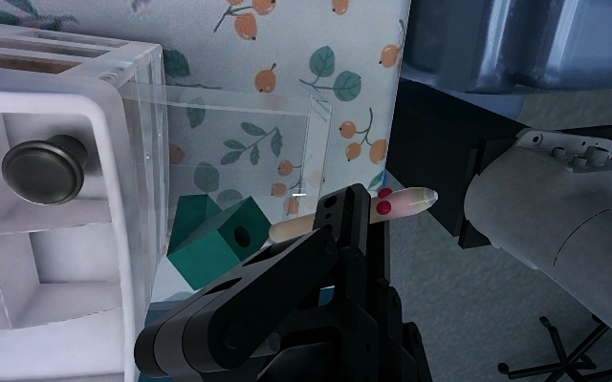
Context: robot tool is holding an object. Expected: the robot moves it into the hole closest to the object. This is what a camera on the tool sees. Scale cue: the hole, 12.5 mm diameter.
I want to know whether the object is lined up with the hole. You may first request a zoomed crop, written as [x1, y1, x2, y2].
[200, 170, 340, 310]
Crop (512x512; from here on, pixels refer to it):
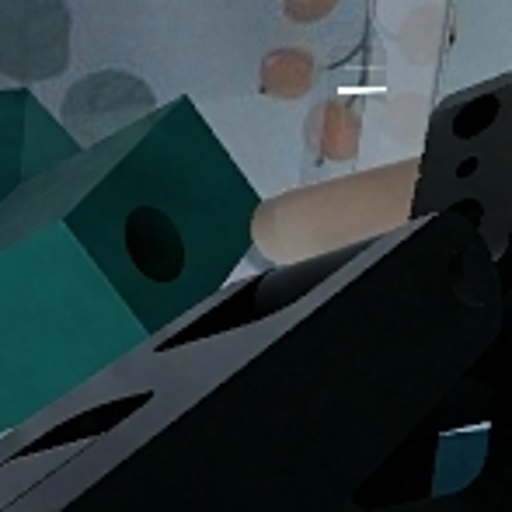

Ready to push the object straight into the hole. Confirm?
Not yet. Tilt the object's rear end 8.4 deg toward the top of the picture and 7.3 deg away from the viewer, pivoting on its leading end. Move the object 5.6 mm toward the top of the picture and 5.5 mm toward the viewer. Then push it straight in.

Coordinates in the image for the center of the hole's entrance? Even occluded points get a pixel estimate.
(155, 243)

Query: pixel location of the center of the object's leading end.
(261, 234)

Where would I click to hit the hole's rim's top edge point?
(137, 206)

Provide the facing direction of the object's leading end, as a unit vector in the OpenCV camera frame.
[-0.77, 0.24, 0.59]

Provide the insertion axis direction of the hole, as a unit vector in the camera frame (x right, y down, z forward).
[-0.78, 0.40, 0.48]

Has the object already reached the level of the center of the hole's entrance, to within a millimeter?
no

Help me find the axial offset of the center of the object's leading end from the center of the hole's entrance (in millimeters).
14.8 mm

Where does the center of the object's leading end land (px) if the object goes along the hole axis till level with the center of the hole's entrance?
(191, 266)
